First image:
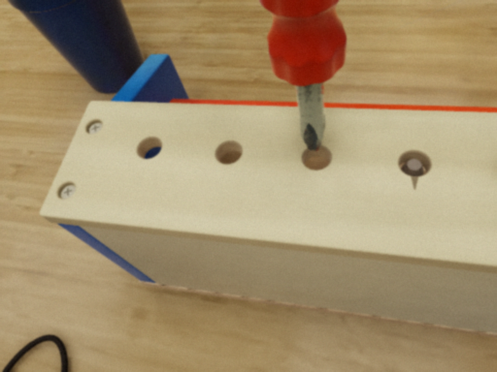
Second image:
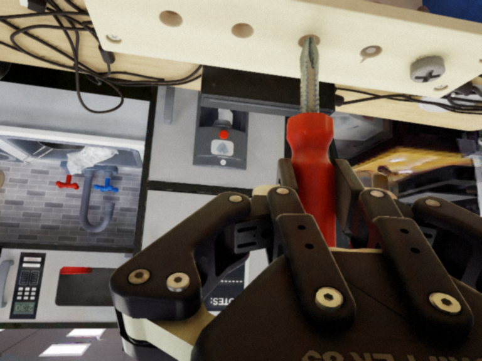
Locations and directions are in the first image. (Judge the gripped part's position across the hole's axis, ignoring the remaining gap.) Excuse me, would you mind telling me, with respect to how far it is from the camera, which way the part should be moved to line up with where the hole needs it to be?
Nearer the camera
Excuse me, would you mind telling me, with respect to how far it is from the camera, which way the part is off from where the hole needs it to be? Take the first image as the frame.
Too far from the camera
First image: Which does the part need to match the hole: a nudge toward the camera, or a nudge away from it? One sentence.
It needs a nudge toward the camera.
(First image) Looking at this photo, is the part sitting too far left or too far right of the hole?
It's sitting too far left.
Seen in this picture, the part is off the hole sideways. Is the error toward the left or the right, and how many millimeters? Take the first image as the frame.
Toward the left, 0.8 mm
